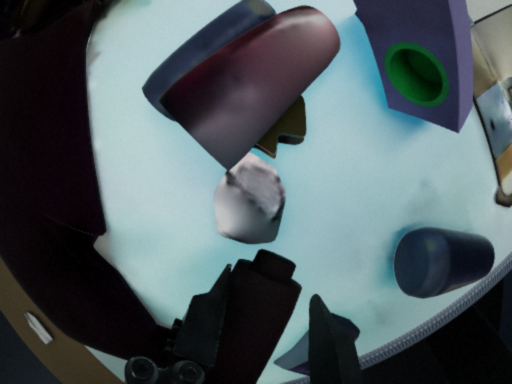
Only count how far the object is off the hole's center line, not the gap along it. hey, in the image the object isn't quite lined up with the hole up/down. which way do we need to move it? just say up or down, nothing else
up
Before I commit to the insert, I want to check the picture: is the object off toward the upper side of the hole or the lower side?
It's off toward the lower side in the picture.
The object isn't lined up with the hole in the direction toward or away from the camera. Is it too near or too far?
Too far
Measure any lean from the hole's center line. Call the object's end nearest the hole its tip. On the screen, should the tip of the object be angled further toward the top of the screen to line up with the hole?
No
